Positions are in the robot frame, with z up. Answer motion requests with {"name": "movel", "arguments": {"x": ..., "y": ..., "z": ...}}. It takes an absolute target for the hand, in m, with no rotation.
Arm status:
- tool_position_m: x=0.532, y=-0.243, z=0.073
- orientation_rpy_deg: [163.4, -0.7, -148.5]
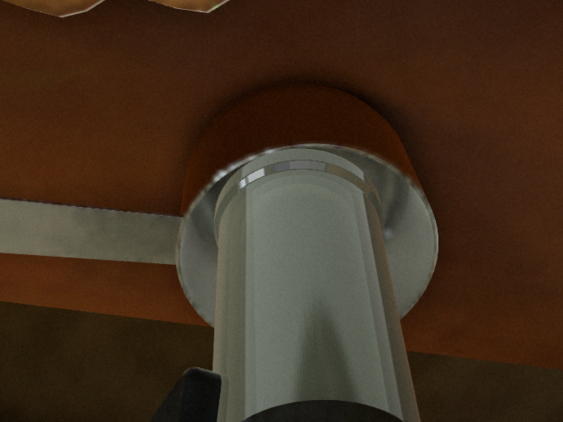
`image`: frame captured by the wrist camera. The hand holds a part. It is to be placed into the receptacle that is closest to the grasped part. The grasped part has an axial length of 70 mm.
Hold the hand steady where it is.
{"name": "movel", "arguments": {"x": 0.532, "y": -0.243, "z": 0.073}}
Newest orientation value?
[163.4, -0.7, -148.5]
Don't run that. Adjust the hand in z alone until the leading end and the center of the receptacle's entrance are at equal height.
{"name": "movel", "arguments": {"x": 0.532, "y": -0.243, "z": 0.072}}
